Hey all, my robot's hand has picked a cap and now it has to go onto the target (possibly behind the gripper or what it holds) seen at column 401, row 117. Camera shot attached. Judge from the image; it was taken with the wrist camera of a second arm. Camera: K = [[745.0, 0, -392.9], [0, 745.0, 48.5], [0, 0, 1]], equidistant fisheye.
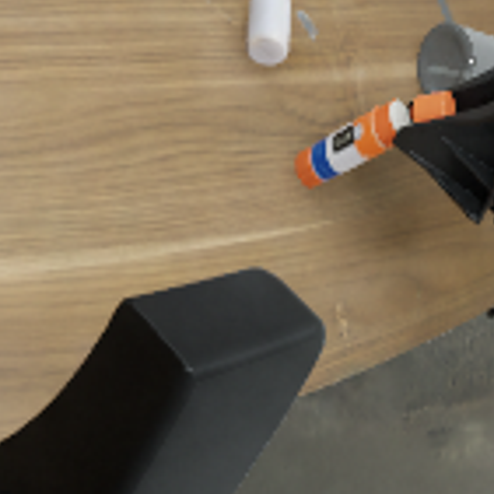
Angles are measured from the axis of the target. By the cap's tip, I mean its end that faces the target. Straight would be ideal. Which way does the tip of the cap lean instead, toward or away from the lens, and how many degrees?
Toward the lens, 9°
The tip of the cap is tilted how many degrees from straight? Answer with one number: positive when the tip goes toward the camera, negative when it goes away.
+9°
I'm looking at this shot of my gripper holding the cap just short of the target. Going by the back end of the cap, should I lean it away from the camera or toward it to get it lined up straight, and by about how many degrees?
Toward the camera, 9°
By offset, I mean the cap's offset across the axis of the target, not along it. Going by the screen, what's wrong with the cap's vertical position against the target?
It's low
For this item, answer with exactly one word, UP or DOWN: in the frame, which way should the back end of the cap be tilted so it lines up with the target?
UP
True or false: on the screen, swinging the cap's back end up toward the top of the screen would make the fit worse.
False
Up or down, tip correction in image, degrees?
Down 17°
